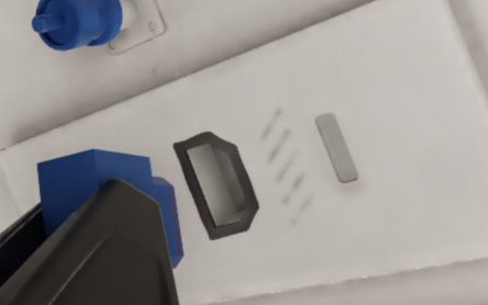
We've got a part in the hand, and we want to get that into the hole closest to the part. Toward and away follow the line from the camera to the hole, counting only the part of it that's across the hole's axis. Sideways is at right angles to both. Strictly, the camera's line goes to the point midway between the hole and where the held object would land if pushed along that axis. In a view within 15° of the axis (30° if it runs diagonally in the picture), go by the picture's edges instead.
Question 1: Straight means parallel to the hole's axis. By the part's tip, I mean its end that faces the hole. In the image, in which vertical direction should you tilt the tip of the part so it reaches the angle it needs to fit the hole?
Up

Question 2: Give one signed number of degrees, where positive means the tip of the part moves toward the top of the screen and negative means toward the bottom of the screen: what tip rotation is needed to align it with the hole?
16

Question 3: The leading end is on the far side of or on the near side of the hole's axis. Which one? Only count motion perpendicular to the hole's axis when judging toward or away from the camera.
Near side

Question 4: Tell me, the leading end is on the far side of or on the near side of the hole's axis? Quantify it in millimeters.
Near side, 4.0 mm

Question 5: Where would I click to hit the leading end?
(160, 223)

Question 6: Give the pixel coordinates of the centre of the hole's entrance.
(218, 184)

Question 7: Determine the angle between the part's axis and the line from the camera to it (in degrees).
31 deg

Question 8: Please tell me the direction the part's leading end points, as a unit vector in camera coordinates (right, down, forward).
[0.62, 0.14, 0.77]

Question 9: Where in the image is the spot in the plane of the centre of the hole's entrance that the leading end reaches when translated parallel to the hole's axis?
(233, 178)
